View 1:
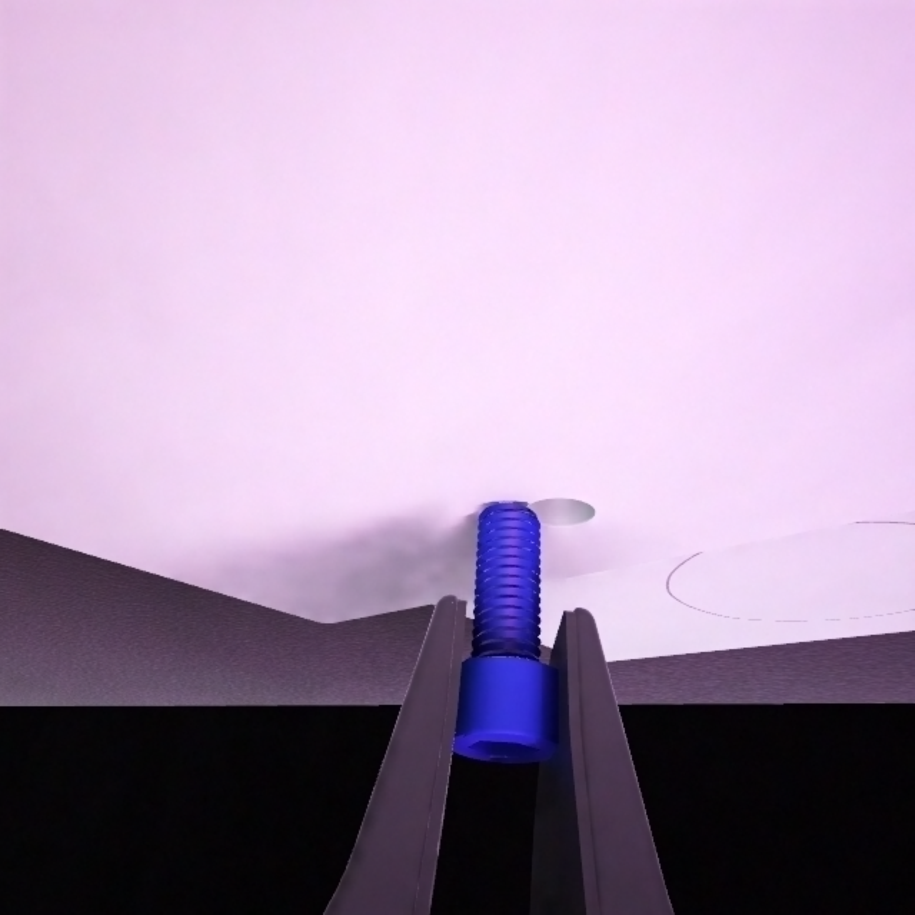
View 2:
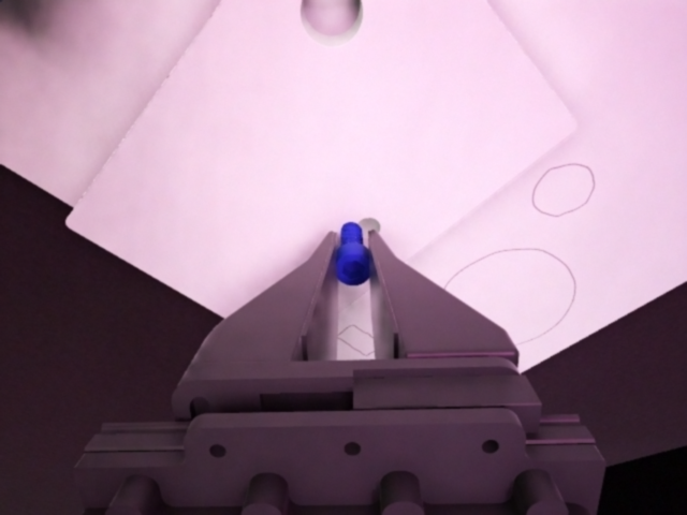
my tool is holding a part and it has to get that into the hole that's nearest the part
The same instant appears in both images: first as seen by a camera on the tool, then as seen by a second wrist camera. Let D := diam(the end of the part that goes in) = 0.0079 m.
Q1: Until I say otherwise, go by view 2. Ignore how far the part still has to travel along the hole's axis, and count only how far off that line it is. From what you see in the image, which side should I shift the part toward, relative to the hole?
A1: The right
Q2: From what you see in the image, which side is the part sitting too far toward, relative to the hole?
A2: The left
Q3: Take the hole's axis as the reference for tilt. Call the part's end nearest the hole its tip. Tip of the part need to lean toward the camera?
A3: Yes
